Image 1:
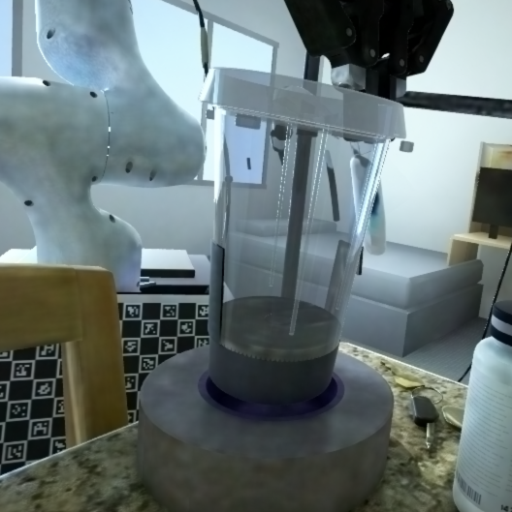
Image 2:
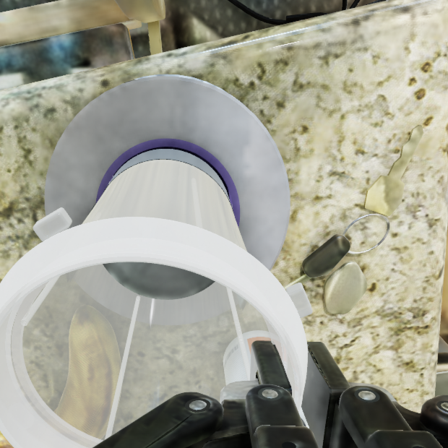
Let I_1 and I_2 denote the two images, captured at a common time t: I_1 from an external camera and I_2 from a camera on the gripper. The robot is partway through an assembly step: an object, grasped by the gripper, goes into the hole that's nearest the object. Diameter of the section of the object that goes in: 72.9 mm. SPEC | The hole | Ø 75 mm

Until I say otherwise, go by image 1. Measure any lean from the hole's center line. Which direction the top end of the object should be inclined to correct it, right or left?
It should be inclined to the left.
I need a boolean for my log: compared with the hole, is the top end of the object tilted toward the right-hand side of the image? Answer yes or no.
yes
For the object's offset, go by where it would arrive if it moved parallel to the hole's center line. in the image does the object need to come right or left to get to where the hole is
right
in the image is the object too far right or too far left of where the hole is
too far left
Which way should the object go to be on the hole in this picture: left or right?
right
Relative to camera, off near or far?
Far
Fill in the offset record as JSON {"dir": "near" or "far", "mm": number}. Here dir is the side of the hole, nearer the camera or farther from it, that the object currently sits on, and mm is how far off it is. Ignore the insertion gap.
{"dir": "far", "mm": 2.4}
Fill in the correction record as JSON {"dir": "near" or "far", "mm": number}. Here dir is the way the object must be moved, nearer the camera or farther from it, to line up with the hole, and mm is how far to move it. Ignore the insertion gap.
{"dir": "near", "mm": 2.4}
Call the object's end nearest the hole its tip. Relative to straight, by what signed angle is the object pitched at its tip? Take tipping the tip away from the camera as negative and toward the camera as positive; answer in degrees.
-5°
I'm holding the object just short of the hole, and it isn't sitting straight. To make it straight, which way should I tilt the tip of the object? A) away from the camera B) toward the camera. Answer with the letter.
B
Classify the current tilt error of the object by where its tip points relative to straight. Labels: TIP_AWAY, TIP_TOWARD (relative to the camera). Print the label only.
TIP_AWAY
